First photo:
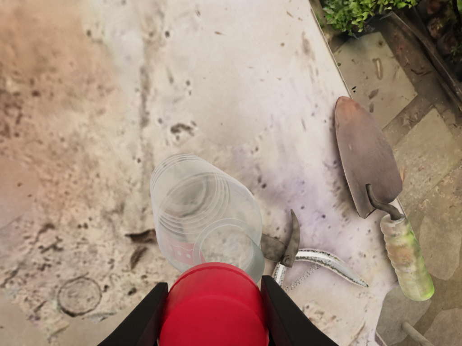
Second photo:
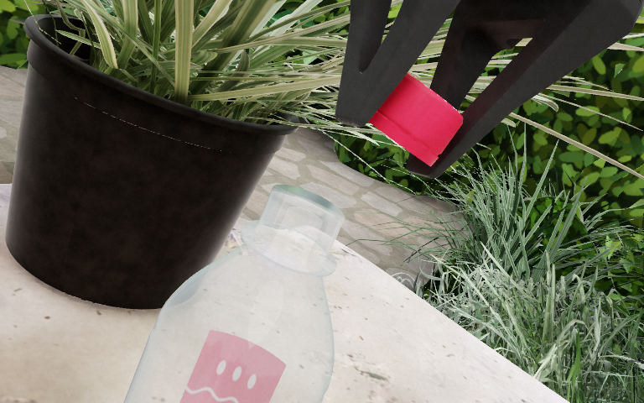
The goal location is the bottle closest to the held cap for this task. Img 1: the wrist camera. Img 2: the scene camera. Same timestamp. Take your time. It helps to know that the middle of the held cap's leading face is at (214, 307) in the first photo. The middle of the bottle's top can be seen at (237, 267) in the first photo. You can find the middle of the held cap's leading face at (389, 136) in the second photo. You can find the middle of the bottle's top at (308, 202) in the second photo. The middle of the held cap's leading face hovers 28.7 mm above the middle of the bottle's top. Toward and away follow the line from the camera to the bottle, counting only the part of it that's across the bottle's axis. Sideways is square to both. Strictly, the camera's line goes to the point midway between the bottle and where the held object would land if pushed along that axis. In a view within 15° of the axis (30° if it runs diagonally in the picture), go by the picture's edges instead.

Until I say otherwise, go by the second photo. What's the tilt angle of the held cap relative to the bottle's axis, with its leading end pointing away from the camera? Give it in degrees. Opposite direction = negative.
-8
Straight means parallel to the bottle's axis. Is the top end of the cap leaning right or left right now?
Right
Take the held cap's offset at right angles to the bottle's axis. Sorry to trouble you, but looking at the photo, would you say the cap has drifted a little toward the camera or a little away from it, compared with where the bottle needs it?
away
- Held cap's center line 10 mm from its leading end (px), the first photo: (213, 326)
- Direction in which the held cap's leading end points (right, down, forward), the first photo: [-0.02, -0.17, 0.98]
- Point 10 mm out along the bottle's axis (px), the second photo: (321, 174)
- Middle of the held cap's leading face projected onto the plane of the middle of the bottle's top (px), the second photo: (352, 216)
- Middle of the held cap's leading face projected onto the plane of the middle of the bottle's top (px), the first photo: (199, 269)
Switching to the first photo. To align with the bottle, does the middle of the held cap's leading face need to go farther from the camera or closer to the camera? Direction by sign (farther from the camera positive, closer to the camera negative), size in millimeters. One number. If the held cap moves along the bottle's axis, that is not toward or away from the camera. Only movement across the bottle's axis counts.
8
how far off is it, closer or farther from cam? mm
closer, 8 mm
